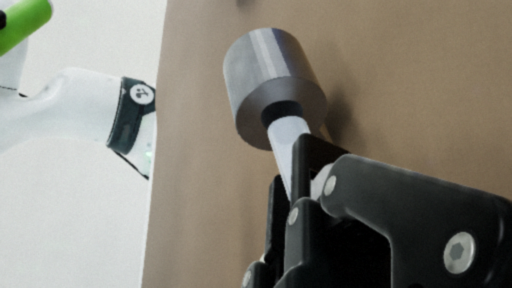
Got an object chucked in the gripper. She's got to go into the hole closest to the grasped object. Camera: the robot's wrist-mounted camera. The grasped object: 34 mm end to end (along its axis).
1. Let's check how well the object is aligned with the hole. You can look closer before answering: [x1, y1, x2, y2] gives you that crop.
[230, 60, 340, 170]
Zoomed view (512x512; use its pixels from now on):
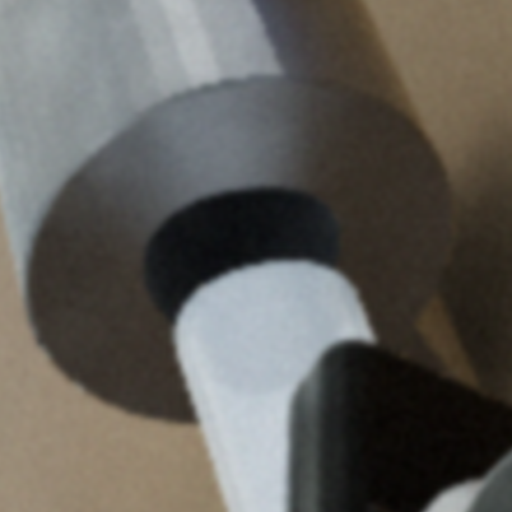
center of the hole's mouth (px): [242, 265]
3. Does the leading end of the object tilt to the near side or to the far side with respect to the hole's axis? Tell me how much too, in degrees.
far side, 1°
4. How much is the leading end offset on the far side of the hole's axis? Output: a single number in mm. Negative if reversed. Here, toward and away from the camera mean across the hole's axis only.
-3
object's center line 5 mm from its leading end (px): [280, 370]
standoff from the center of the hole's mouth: 13 mm
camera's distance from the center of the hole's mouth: 18.9 cm
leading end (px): [266, 331]
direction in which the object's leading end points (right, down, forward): [-0.17, -0.65, 0.74]
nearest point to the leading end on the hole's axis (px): [274, 357]
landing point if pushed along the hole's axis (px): [234, 239]
